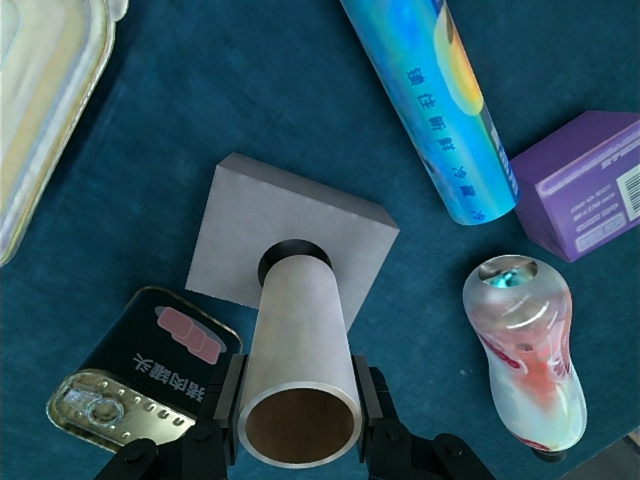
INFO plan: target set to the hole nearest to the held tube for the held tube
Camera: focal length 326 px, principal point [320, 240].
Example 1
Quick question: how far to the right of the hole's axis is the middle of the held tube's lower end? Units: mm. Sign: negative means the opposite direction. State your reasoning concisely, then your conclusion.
Leading end at [300, 287], hole at [295, 273]
Gap along the axis ≈ 1.8 mm
Pushed straight in, it lands at [300, 286]
Its miss has a component of 5.4 px to the right
Scale that way ≈ 1.58 px/mm
Offset = 5.4 / 1.58 = 3.4 mm
Answer: 3.4

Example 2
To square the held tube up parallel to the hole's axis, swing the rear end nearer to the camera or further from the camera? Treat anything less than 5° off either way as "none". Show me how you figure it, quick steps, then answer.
If it were straight, the held tube would be seen about 32° from end-on
It's seen about 32° from end-on
Its rear end leans 32 - 32 = 0°
Answer: none

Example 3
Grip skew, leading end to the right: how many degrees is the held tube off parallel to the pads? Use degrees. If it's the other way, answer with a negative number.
0

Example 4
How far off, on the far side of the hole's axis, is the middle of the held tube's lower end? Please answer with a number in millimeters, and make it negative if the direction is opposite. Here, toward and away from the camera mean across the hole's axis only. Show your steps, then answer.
Leading end at [300, 287], hole at [295, 273]
Gap along the axis ≈ 1.8 mm
Pushed straight in, it lands at [300, 286]
Its miss has a component of 12.7 px further from the camera
Scale that way ≈ 1.37 px/mm
Offset = 12.7 / 1.37 = 9.3 mm
Answer: 9.3

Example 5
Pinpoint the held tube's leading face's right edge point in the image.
[336, 288]

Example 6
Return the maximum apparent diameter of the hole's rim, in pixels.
75 px

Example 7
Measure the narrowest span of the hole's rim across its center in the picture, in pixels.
66 px

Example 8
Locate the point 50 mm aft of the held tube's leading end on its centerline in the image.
[300, 341]

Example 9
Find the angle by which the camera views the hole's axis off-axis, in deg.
29°

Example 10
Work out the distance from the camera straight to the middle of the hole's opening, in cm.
20.7 cm

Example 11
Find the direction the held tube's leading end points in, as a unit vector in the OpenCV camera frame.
[-0.05, -0.40, 0.92]

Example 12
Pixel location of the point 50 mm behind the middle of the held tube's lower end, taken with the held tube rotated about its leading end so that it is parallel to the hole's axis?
[300, 341]

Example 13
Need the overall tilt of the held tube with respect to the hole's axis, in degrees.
0°
